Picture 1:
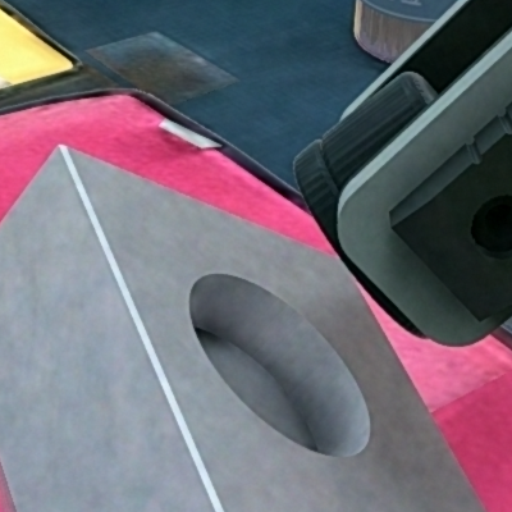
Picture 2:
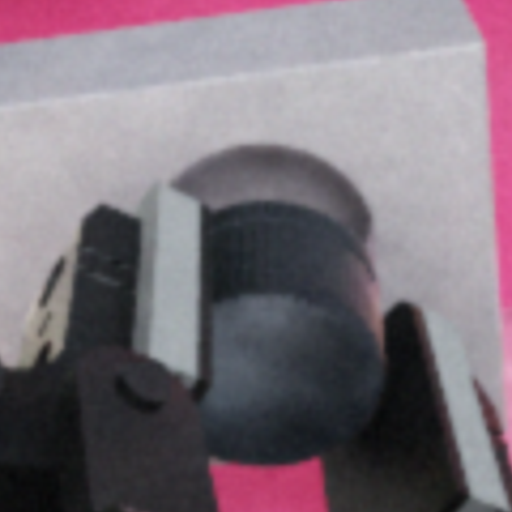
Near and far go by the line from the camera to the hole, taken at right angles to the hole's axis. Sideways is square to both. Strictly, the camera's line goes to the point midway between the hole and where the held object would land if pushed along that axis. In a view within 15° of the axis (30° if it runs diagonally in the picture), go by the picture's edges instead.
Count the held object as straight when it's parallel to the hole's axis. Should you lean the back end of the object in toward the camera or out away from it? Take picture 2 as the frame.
toward

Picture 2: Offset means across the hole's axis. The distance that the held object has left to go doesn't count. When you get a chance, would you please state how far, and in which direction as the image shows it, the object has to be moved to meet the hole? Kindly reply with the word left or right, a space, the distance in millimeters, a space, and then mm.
left 1 mm

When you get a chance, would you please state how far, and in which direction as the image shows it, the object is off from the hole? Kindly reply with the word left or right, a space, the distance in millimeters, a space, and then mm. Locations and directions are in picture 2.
right 1 mm

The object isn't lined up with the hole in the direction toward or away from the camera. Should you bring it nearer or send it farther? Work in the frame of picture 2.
Farther

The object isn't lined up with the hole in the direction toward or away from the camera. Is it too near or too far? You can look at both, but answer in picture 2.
Too near

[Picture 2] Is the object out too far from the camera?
No
